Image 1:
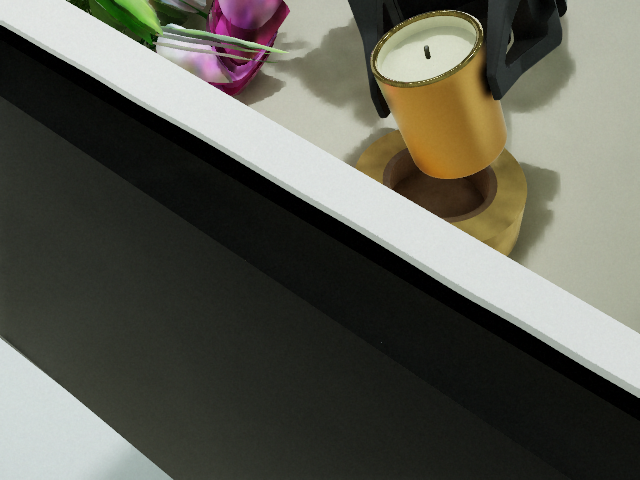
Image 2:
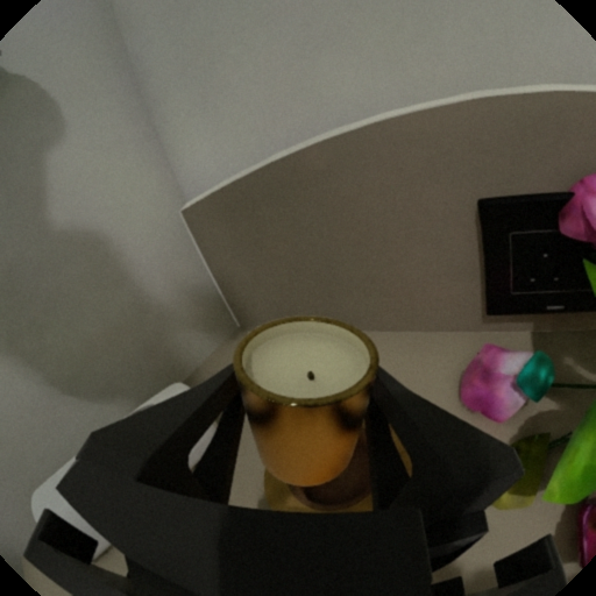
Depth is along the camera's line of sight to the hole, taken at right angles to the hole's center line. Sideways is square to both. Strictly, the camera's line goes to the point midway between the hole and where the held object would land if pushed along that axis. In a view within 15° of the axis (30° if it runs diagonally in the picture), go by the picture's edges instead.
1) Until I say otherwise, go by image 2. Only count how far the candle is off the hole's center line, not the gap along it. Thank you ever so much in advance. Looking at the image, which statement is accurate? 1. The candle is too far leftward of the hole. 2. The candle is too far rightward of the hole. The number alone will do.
1
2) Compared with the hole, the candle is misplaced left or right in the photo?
Left
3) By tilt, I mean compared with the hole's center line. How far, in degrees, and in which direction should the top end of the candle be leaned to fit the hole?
19° to the left
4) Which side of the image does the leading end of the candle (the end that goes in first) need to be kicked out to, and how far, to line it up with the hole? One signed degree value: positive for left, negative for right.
-19°
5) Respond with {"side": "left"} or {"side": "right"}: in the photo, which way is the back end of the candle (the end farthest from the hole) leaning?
{"side": "right"}
